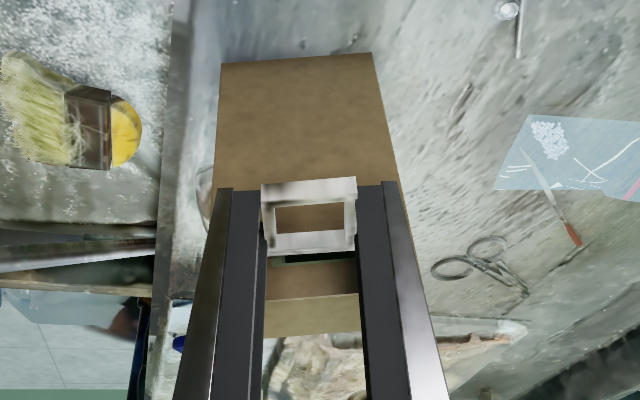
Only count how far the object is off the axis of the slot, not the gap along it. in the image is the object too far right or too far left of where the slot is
too far left
